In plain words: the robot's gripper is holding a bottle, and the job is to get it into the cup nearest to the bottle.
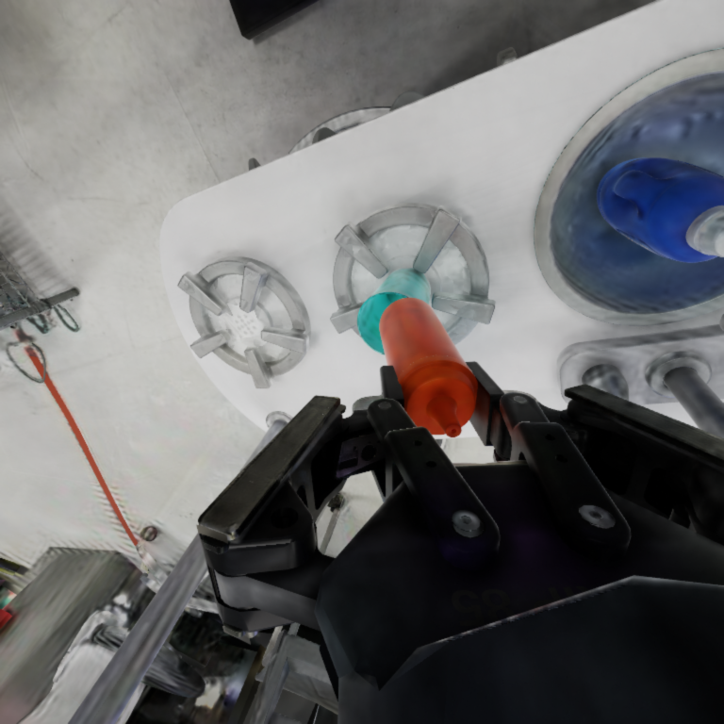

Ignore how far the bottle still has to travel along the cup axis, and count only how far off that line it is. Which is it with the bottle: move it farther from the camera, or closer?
Move it farther from the camera, 13.9 mm.
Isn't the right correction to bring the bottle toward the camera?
No
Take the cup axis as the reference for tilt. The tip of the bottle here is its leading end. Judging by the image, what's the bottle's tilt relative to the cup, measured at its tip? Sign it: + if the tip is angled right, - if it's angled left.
-14°
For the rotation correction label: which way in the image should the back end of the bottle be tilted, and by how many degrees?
Left, 14°
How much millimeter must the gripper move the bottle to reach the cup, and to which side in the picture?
9.7 mm to the left
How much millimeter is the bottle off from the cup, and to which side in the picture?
9.7 mm to the right
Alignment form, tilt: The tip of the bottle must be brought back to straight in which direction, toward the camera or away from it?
The tip must be brought back 13° toward the camera.
